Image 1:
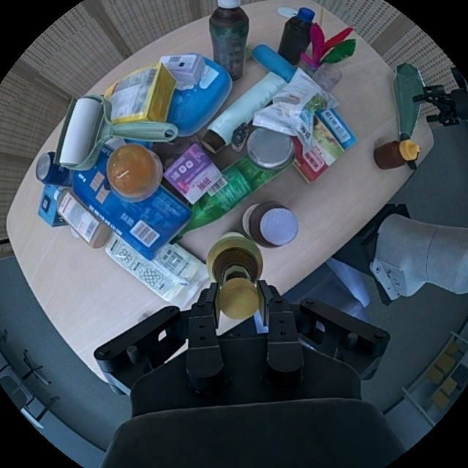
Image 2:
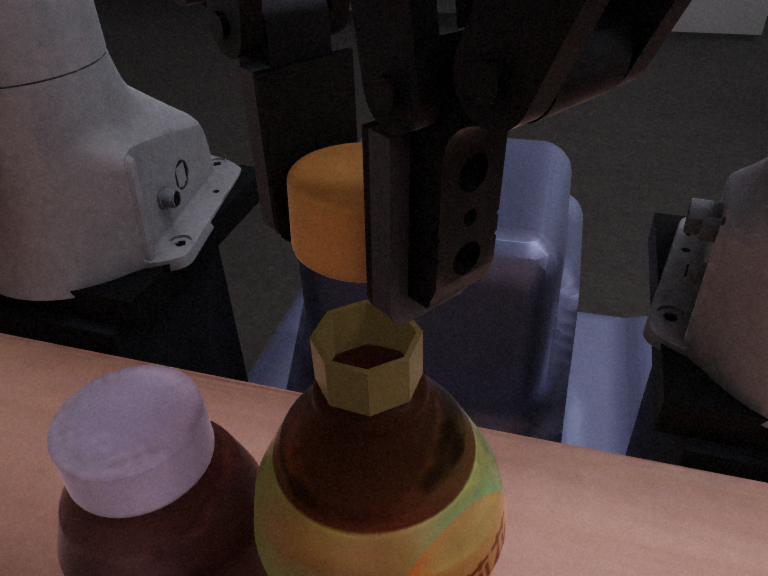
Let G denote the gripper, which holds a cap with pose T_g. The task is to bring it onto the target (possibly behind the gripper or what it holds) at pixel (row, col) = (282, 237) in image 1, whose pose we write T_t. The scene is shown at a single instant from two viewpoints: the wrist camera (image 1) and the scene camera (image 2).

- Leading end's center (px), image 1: (238, 294)
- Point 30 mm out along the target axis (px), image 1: (238, 295)
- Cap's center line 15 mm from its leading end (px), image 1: (239, 303)
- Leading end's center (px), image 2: (367, 243)
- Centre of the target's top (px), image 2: (366, 334)
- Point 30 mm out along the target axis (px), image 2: (359, 220)
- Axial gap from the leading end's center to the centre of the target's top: 23 mm
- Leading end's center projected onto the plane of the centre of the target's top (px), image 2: (371, 329)
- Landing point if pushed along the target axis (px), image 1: (237, 284)
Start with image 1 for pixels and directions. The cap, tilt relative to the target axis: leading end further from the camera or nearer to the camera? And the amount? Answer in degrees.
Nearer, 3°
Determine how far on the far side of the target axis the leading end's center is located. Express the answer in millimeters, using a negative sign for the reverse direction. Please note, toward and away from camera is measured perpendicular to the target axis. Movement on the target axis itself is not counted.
2
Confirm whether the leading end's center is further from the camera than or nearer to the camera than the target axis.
Further
